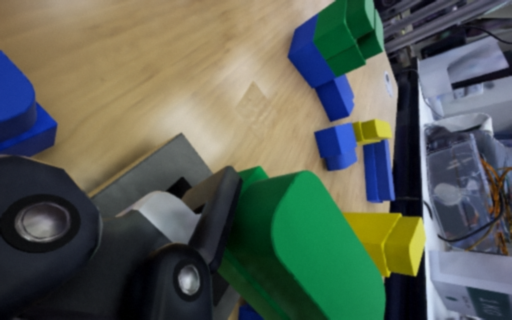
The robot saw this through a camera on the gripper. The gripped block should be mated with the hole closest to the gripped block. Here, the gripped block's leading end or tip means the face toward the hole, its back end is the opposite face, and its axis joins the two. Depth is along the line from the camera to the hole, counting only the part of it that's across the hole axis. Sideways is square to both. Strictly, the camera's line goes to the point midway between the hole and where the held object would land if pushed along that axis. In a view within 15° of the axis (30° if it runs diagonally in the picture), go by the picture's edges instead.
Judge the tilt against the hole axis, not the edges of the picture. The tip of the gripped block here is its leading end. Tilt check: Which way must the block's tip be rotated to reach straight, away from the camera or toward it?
The tip must be rotated 5° toward the camera.
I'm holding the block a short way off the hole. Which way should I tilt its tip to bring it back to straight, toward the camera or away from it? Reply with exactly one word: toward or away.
toward
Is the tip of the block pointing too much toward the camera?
No
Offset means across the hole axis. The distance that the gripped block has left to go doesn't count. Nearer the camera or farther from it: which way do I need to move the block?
Nearer the camera.
